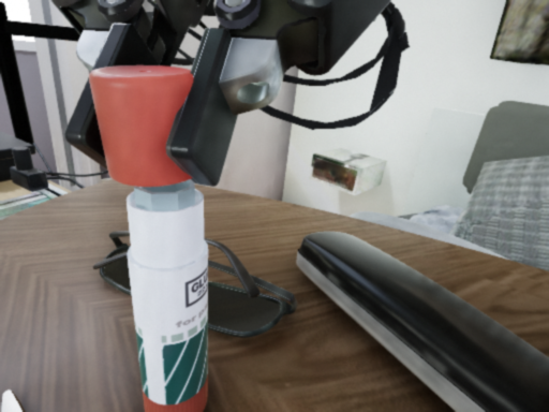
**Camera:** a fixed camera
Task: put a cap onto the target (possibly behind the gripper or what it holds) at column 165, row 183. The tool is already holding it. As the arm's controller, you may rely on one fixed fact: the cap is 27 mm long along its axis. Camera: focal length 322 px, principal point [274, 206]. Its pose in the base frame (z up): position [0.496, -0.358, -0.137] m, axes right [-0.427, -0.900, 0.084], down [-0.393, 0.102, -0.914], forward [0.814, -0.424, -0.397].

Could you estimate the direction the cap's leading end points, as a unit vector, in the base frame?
[0.07, -0.08, -0.99]
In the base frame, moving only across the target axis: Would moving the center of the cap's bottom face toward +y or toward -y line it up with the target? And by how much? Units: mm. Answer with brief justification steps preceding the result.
Move to the right ≈ 1.7 mm, along [-0.12, -0.99, 0.00]
Move further from the camera ≈ 4.3 mm, along [0.99, -0.12, 0.00]
y: 1.7 × -0.99 + 4.3 × -0.12 = -2.2 mm
Final answer: 2.2 mm -y
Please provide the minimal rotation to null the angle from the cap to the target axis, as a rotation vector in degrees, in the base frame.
[4, 4, 0]
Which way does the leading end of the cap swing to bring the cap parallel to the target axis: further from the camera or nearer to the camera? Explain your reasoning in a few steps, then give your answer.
If it were straight, the cap would be seen about 73° from end-on
It's seen about 68° from end-on
Its tail end leans 73 - 68 = 5° nearer to the camera, so its leading end points further from the camera
Final answer: nearer
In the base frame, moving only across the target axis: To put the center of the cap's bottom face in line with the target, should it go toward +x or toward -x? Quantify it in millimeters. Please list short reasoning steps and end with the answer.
Move to the right ≈ 1.7 mm, along [-0.12, -0.99, 0.00]
Move further from the camera ≈ 4.3 mm, along [0.99, -0.12, 0.00]
x: 1.7 × -0.12 + 4.3 × 0.99 = 4.1 mm
Final answer: 4.1 mm +x
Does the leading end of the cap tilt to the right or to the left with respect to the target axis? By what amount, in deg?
4° right
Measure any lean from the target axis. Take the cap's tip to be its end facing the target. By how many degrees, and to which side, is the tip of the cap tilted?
4° to the right
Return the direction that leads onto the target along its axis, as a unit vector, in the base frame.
[0.00, 0.00, -1.00]
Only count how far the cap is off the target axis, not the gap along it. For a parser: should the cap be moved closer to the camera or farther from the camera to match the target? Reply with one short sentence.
It should be moved farther from the camera.
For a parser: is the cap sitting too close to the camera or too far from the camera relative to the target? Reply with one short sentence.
It is too close to the camera.
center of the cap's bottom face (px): [158, 167]
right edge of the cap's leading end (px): [204, 164]
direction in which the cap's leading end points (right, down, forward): [-0.04, 0.88, 0.48]
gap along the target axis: 6.5 mm
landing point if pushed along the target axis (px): [159, 188]
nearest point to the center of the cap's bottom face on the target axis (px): [164, 163]
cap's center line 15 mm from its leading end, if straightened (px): [155, 115]
